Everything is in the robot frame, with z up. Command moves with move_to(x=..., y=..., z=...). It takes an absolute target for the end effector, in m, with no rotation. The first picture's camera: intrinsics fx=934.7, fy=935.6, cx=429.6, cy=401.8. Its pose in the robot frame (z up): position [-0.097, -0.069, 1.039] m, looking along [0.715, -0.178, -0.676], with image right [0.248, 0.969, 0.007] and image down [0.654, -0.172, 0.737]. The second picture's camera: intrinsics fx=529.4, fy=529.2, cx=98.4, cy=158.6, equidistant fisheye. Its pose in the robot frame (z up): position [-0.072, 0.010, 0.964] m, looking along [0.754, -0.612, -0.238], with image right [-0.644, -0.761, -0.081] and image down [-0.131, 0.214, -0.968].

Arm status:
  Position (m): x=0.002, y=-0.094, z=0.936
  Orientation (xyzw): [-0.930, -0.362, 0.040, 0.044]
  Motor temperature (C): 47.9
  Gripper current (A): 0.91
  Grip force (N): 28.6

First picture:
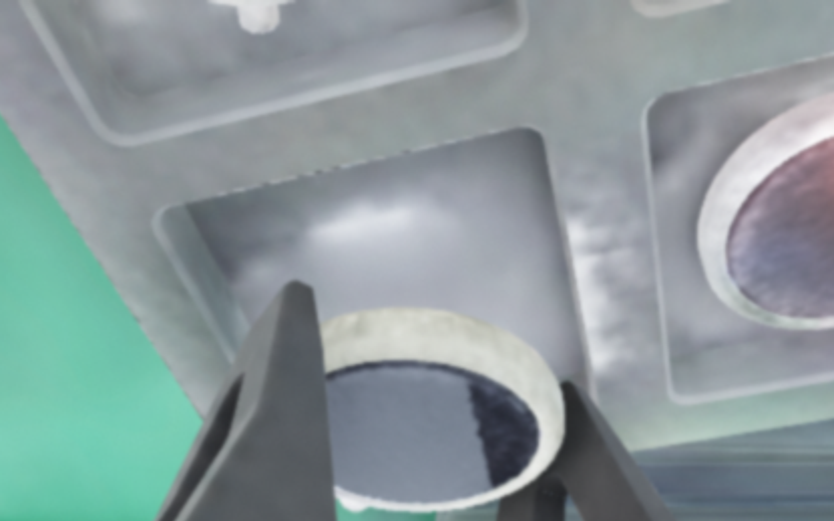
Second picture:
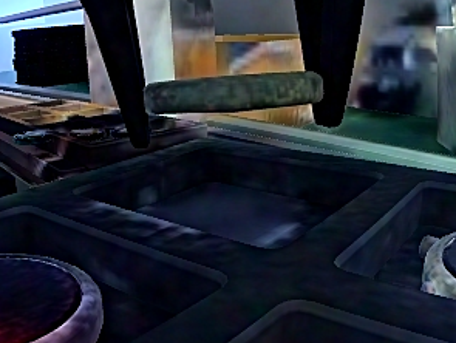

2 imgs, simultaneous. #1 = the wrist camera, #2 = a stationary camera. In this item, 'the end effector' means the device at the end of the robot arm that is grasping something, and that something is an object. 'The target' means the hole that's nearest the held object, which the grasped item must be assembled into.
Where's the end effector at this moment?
x=0.002, y=-0.094, z=0.936
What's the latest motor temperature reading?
47.9 C
